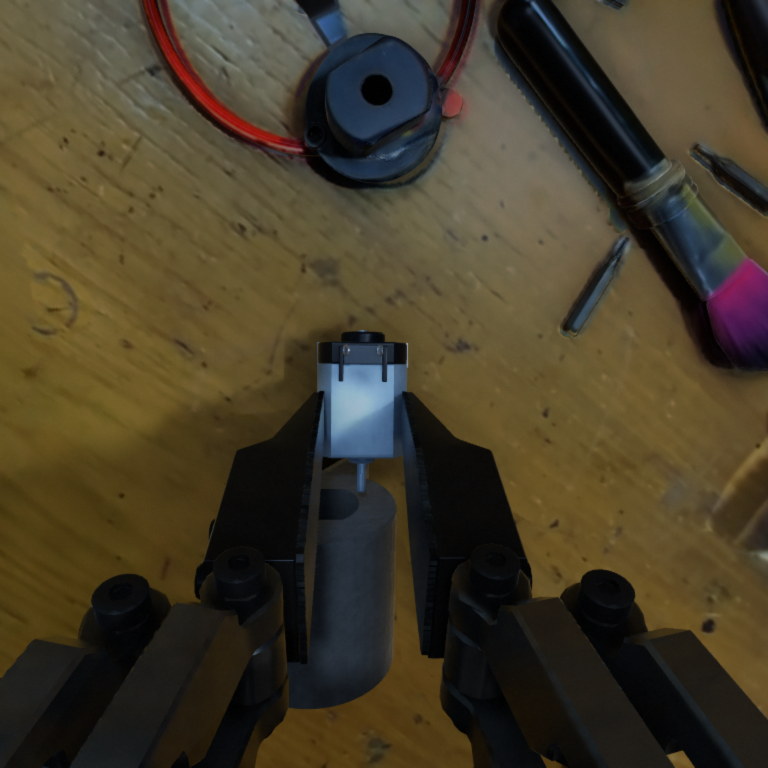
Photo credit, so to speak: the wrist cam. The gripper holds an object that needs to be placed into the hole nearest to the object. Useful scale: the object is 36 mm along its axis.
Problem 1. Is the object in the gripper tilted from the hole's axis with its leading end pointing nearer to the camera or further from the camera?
Nearer

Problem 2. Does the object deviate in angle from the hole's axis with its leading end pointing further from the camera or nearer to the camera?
Nearer

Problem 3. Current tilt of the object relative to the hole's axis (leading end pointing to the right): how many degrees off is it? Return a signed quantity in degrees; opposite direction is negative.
-0.6

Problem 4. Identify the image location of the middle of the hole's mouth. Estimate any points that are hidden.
[313, 503]

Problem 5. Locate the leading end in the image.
[361, 491]

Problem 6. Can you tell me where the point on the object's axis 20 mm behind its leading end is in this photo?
[362, 403]

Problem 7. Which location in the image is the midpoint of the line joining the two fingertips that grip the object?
[362, 399]

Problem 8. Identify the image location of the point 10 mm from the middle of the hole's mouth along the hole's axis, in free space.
[312, 462]

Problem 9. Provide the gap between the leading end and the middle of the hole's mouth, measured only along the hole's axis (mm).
3.0

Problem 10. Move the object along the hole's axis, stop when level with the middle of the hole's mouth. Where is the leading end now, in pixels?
[361, 503]

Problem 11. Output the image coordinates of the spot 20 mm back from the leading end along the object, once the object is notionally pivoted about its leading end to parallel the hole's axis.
[361, 406]
